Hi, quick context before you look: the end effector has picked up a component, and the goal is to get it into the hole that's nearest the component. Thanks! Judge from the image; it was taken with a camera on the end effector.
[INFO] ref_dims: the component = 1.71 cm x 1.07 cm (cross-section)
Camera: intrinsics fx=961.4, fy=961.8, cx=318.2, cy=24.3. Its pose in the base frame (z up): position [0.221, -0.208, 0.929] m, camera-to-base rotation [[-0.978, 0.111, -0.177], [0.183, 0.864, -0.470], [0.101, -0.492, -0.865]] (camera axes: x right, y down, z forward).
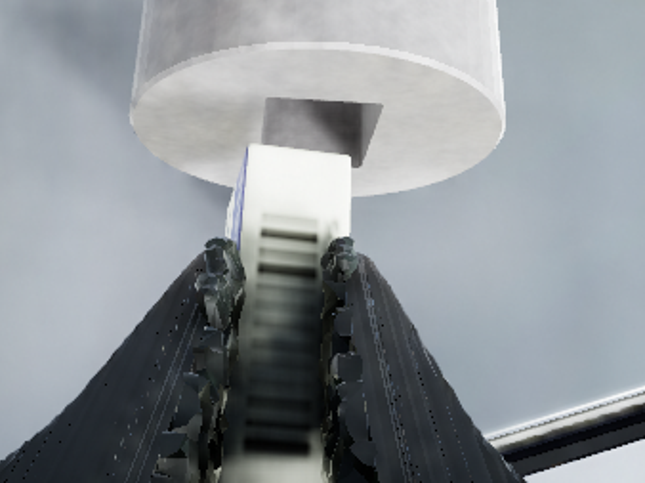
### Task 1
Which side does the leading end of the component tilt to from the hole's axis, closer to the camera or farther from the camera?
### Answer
Farther
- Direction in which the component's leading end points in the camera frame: [0.04, -0.83, 0.55]
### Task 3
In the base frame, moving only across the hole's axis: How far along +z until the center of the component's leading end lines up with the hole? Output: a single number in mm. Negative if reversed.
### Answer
-6.4
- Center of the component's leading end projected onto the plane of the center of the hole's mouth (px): (289, 110)
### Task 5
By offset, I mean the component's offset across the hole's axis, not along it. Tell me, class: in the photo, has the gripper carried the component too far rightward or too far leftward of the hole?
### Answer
It has carried it too far leftward.
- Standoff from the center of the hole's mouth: 8.4 mm
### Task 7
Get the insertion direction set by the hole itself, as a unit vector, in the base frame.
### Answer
[-0.20, -0.98, 0.00]
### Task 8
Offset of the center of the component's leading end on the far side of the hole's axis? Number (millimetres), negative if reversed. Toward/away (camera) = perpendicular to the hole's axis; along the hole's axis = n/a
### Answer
-6.7
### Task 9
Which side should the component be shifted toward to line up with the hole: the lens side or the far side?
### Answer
the far side
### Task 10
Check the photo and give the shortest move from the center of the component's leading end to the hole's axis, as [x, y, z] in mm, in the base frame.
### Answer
[-3.7, 0.8, -6.4]
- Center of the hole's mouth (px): (317, 135)
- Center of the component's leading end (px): (286, 181)
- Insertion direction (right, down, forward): [0.02, -0.87, 0.50]
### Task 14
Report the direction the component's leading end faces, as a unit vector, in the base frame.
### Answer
[-0.23, -0.97, -0.07]
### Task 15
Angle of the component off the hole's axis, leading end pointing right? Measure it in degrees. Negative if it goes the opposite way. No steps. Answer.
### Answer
+1
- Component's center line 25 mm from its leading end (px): (270, 428)
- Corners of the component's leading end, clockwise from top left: (247, 140), (352, 153), (319, 217), (227, 206)
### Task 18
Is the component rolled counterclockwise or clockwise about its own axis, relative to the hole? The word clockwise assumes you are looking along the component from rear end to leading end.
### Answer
Clockwise
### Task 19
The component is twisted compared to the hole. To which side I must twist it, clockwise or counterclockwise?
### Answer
Counterclockwise
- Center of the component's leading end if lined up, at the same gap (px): (315, 203)
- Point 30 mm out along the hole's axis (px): (310, 405)
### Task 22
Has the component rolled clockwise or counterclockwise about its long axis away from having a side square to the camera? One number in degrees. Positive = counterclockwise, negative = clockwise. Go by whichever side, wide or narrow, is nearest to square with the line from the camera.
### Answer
-8
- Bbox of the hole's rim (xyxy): [258, 96, 384, 168]
